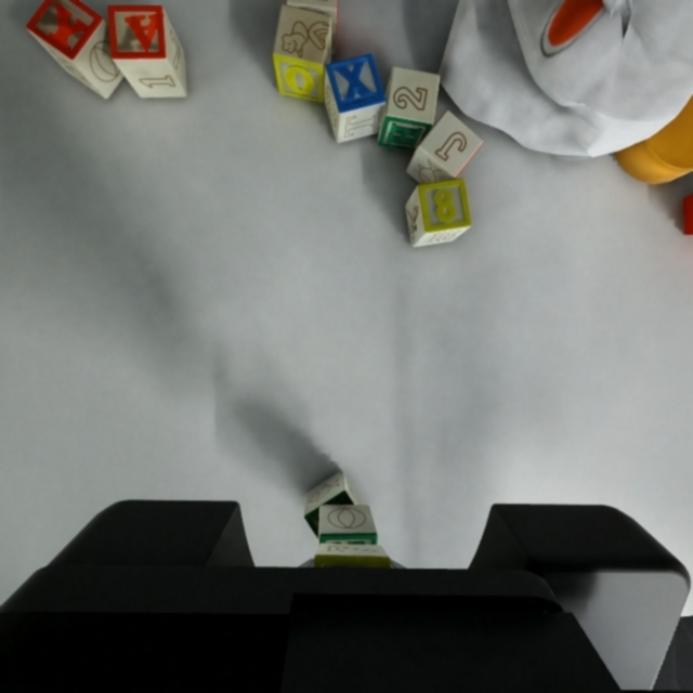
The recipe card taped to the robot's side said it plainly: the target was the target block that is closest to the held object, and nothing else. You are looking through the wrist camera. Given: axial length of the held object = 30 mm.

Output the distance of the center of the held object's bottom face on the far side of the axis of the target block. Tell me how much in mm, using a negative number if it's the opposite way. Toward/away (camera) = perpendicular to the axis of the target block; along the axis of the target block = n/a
-4
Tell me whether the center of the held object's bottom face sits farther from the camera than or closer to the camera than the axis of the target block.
closer
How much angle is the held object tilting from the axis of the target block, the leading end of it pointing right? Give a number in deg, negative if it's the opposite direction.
1
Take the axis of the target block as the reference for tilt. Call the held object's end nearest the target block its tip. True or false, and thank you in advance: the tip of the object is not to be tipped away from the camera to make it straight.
True
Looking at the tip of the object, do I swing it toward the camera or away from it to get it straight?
Toward
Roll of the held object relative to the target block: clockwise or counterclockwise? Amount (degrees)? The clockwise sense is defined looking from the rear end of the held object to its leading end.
1° clockwise
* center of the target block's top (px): (348, 562)
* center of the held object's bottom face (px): (350, 582)
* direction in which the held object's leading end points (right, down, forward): [-0.01, 0.40, 0.91]
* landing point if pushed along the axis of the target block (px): (346, 554)
